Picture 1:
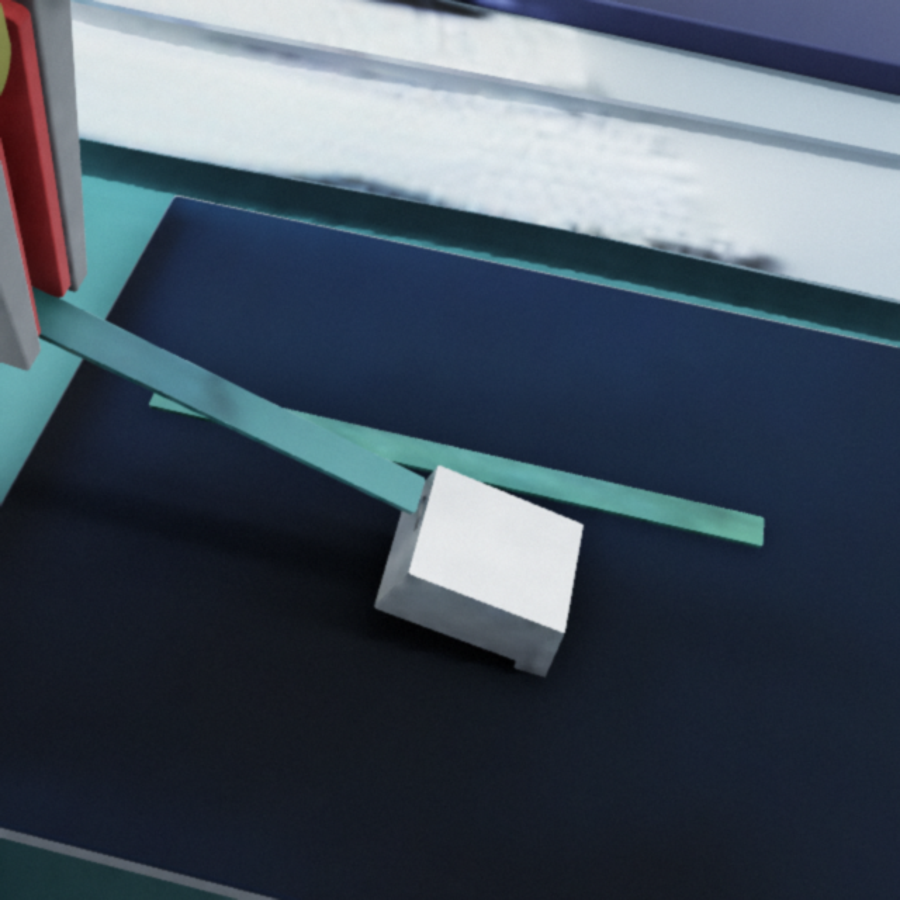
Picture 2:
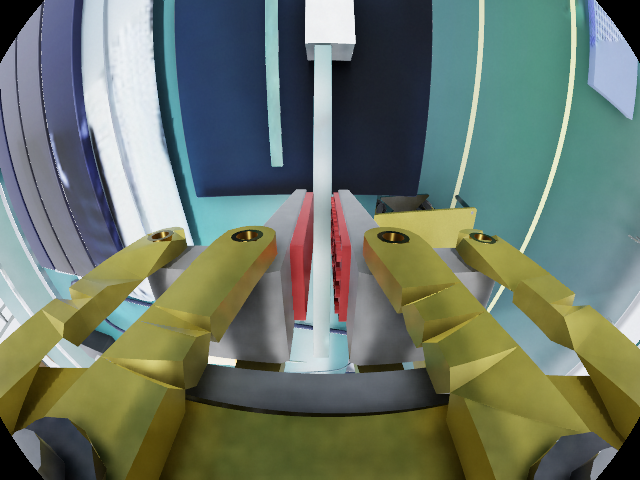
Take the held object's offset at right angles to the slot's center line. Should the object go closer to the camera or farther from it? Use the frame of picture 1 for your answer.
Farther
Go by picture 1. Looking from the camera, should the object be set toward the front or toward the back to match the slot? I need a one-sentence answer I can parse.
It should be set toward the back.
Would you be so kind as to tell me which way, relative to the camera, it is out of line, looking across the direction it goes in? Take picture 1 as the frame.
Toward the camera
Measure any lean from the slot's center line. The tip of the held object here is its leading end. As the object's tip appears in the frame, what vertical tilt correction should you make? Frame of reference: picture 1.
Tip tilted up
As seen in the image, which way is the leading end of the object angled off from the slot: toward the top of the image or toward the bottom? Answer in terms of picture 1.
bottom
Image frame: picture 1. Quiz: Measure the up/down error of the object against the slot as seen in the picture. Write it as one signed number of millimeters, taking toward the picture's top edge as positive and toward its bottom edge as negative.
+3 mm
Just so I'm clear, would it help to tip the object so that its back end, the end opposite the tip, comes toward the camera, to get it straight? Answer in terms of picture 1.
No
